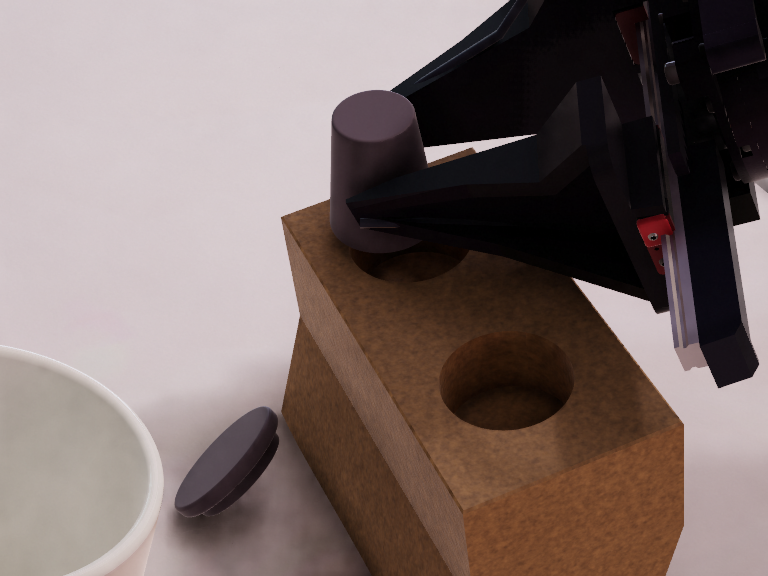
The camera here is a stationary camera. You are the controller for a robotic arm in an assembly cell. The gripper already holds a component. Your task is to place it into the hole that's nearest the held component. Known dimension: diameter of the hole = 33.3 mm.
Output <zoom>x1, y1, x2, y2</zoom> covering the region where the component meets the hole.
<zoom>220, 70, 510, 360</zoom>
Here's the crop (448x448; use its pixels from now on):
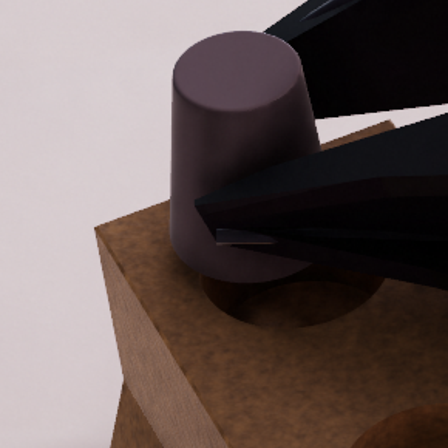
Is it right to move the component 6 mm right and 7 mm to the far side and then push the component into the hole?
No. That move goes the wrong way. Move the component 6 mm right and 7 mm to the near side. Then push it straight in.
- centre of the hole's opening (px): (294, 261)
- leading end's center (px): (253, 225)
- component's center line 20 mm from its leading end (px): (244, 137)
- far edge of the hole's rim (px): (285, 198)
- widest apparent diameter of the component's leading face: 169 px
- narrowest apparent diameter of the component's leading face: 112 px
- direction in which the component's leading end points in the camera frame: [0.08, 0.71, 0.69]
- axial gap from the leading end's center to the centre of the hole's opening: 3 mm
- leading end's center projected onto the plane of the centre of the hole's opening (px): (255, 238)
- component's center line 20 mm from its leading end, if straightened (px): (240, 137)
